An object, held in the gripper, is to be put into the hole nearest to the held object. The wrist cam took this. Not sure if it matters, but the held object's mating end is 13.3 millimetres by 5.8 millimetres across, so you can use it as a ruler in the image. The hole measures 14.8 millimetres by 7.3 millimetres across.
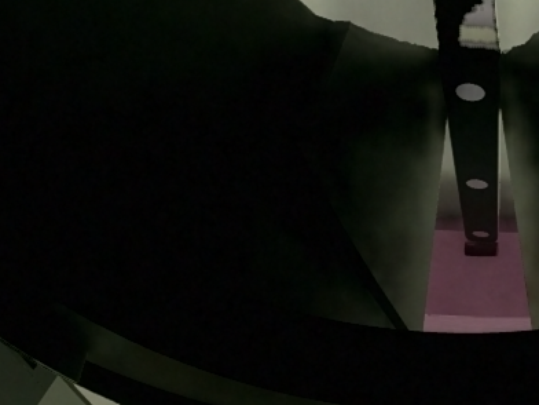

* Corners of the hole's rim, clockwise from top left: [464, 240], [498, 241], [498, 256], [463, 255]

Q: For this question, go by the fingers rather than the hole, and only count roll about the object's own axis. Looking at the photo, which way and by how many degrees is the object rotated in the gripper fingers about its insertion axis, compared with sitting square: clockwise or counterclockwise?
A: clockwise, 8°
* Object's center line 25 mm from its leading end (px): [480, 215]

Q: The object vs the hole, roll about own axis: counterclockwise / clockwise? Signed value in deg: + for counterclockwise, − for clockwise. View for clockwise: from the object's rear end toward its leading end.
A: -6

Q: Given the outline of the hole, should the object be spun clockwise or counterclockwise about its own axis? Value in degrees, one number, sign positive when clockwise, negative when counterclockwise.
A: -6

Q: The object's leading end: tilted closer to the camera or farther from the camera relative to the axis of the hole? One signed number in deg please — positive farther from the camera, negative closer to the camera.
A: 6

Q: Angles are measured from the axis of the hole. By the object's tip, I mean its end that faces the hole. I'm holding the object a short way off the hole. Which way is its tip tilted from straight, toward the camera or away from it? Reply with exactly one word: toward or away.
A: away

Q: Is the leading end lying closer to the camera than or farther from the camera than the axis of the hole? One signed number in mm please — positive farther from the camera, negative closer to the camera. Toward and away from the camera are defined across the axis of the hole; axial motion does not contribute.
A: 0

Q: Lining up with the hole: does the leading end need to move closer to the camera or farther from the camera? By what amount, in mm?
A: 0 mm
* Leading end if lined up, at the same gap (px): [482, 237]
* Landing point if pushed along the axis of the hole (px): [480, 248]

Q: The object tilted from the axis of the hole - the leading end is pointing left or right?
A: Right

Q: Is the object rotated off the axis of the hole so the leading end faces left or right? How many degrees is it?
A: 3° right
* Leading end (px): [482, 237]
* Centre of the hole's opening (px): [481, 248]
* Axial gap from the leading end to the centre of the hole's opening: 12 mm
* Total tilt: 7°
